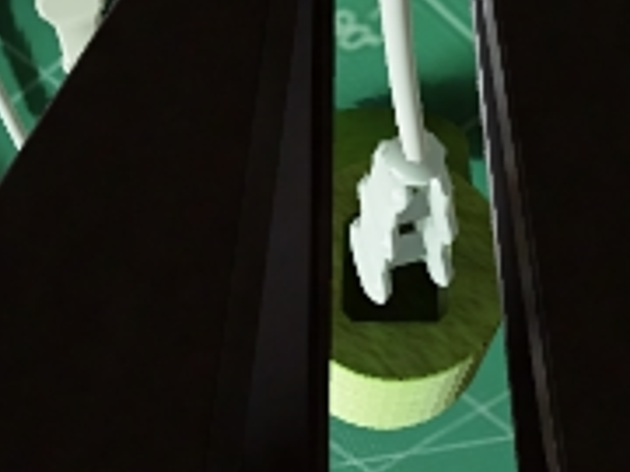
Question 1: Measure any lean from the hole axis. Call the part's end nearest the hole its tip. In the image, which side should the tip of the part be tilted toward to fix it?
Right
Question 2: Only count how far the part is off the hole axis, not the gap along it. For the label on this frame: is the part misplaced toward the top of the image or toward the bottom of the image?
Bottom
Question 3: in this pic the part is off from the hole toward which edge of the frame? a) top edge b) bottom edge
b
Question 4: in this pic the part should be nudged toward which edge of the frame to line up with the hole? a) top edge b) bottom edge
a
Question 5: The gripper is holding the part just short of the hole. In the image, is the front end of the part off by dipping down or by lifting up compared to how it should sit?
down
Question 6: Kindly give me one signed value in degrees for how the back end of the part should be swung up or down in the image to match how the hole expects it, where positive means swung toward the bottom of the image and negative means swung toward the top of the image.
+7.9°
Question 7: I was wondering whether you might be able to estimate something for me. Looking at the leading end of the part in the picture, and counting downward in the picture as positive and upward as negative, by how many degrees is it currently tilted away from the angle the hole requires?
+7.9°
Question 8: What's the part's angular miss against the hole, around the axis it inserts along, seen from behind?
17.4 degrees counterclockwise
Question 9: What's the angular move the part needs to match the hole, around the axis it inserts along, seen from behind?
17.4 degrees clockwise
